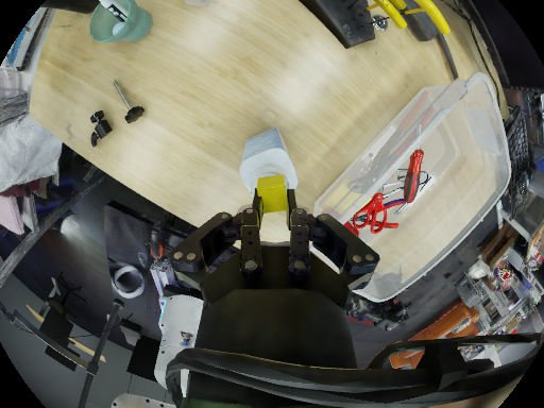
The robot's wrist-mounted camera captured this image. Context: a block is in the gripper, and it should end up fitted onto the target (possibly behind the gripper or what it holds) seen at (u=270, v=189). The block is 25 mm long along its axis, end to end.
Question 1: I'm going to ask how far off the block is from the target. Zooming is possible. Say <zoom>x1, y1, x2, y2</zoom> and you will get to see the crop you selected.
<zoom>210, 130, 320, 240</zoom>
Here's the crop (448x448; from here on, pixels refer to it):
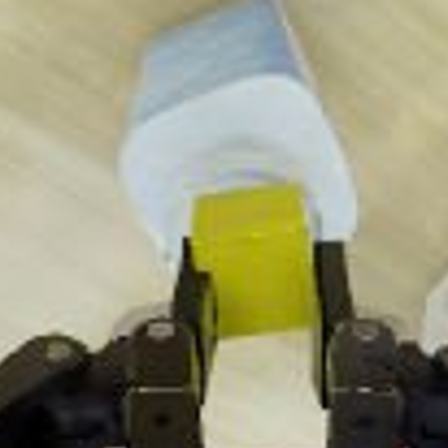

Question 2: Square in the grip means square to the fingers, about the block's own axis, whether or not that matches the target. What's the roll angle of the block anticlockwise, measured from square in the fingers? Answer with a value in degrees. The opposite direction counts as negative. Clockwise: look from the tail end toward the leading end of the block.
8

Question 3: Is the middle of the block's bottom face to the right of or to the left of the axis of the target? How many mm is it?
2 mm right

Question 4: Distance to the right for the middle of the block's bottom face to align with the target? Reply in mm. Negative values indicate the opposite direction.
-2

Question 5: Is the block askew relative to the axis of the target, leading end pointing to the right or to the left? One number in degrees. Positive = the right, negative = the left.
0

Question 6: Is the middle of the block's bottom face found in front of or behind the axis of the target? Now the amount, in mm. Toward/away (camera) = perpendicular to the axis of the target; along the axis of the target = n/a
4 mm in front

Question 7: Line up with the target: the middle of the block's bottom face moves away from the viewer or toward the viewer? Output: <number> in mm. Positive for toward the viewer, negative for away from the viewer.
-4

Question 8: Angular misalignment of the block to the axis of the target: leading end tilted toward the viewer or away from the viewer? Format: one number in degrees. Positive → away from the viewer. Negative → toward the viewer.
1
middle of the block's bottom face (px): (252, 234)
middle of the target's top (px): (245, 242)
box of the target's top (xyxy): [166, 171, 324, 309]
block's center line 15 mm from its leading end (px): (255, 264)
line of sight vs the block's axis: 27°
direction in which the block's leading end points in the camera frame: [-0.03, -0.52, 0.85]
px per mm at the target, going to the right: 4.1
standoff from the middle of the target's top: 3 mm
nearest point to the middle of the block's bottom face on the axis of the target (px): (245, 248)
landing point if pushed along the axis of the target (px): (252, 228)
